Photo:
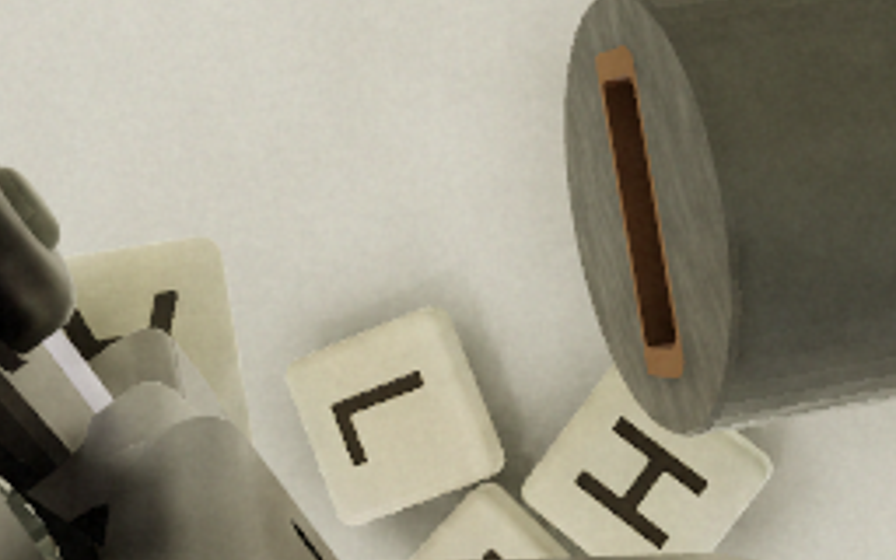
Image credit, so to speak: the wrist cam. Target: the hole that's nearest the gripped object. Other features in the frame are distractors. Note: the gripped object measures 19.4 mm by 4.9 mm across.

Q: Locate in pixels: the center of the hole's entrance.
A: (639, 212)
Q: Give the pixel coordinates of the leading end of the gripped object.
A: (232, 353)
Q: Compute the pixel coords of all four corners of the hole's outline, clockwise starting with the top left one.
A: (602, 82), (631, 71), (678, 349), (646, 348)
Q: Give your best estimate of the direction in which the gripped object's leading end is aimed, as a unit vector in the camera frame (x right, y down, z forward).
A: [0.91, -0.12, 0.39]
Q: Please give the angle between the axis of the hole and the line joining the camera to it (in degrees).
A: 71 deg
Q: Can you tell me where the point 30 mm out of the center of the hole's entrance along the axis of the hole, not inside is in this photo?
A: (273, 270)
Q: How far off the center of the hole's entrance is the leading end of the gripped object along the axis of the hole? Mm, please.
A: 33.3 mm
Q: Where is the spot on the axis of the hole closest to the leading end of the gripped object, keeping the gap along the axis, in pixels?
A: (232, 277)
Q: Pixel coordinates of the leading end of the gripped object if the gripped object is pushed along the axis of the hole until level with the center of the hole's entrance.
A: (625, 289)
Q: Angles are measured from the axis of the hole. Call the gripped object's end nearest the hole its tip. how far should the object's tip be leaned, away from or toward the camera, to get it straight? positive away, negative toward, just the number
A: -14°
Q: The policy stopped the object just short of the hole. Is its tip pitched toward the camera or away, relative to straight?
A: Its tip is pitched away from the camera.
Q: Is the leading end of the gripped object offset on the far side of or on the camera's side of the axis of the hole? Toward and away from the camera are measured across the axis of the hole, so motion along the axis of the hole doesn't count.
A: far side
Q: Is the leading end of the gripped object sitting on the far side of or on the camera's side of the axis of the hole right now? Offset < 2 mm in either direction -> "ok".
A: far side
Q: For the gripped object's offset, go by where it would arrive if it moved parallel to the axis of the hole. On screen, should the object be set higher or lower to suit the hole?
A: higher
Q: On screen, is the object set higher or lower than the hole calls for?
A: lower
